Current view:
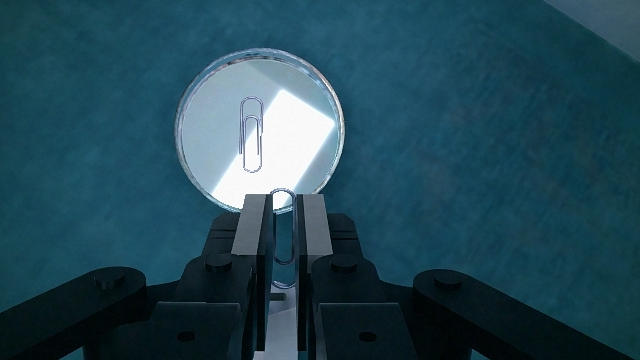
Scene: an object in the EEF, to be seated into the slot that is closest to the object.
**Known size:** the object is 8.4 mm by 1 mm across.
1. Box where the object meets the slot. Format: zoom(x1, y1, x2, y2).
zoom(200, 180, 380, 360)
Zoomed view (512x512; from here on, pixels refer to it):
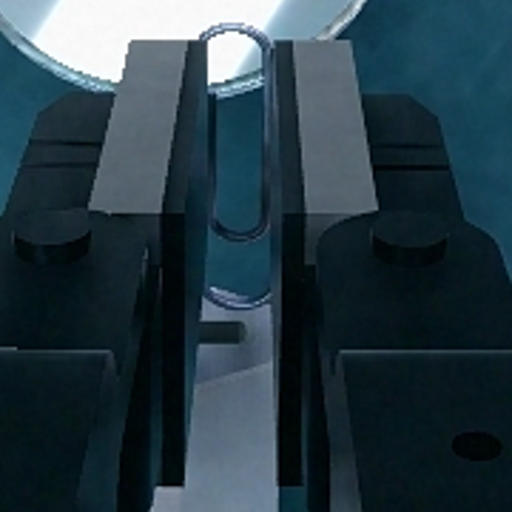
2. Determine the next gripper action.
Turn the object 7° anticlockwise, as seen from its rear end. Shift the object 0.5 cm to the left and 0.2 cm nearer to the camera. Then slide it straight in.
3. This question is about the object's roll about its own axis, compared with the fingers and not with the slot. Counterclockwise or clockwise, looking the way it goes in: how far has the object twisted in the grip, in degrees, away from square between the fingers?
clockwise, 6 degrees
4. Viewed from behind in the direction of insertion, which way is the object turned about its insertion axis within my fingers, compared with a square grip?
Clockwise
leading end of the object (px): (237, 309)
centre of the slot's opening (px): (184, 331)
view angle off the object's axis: 60°
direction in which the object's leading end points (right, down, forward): [-0.02, 0.94, 0.34]
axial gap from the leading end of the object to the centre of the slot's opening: 0.1 cm
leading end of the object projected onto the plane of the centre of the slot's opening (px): (237, 322)
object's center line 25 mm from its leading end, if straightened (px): (239, 59)
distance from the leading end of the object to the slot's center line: 0.5 cm
